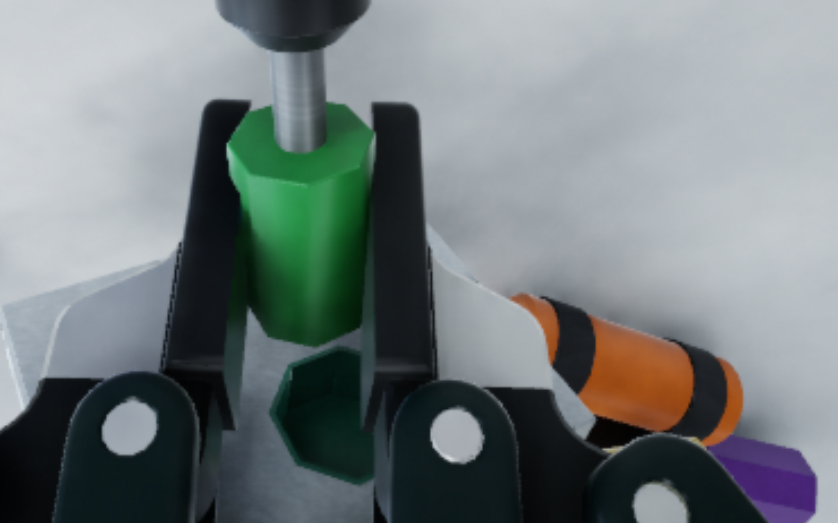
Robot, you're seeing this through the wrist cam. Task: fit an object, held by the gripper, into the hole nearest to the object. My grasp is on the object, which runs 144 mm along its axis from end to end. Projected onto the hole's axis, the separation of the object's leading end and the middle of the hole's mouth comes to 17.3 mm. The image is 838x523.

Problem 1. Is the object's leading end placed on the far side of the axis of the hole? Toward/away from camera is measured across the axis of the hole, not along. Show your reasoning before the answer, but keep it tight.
Leading end at [310, 299], hole at [348, 409]
Gap along the axis ≈ 17.3 mm
Pushed straight in, it lands at [299, 373]
Its miss has a component of 26.1 px to the far side
Scale that way ≈ 5.7 px/mm
Offset = 26.1 / 5.7 = 4.6 mm
=> Yes
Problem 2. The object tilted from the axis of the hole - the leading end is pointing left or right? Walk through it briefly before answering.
Leading end at [310, 299]
30 mm back along its center line: [300, 123]
If it were straight, that would be at [335, 125]
The difference has a component of 35.0 px left
At about 8.76 px/mm, that's 35.0 / 8.76 = 4.0 mm
Its tail end leans asin(4.0 / 30) = 8° that way, so its leading end points right
=> Right
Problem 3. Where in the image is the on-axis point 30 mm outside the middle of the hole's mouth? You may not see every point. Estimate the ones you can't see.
[379, 271]
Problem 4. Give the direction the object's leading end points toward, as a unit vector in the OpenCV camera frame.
[0.01, 0.78, 0.63]
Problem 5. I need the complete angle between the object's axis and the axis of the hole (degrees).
8°
